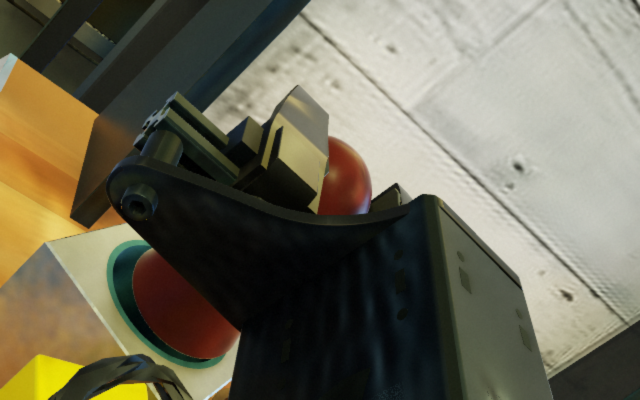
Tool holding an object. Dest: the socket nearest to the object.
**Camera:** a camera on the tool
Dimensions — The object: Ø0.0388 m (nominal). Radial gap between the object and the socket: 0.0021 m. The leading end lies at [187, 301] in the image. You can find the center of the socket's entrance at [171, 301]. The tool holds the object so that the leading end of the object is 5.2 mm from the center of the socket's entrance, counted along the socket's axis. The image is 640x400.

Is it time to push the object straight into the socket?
No. Tilt the object's back end 8 degrees further from the camera, pivoting on its leading end. Move the object 3.1 mm toward the top of the picture and 2.0 mm further from the camera. Then guide it straight in.
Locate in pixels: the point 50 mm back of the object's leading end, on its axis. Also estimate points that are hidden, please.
[297, 206]
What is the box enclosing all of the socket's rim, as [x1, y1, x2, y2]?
[112, 245, 224, 362]
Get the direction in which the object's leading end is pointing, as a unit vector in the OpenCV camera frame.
[-0.68, 0.58, 0.45]
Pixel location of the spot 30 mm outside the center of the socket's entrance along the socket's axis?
[237, 242]
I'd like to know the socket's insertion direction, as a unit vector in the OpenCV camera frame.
[-0.71, 0.62, 0.33]
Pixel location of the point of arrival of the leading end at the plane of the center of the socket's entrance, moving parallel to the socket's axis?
[175, 311]
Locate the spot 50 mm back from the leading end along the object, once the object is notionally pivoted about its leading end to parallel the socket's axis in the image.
[304, 199]
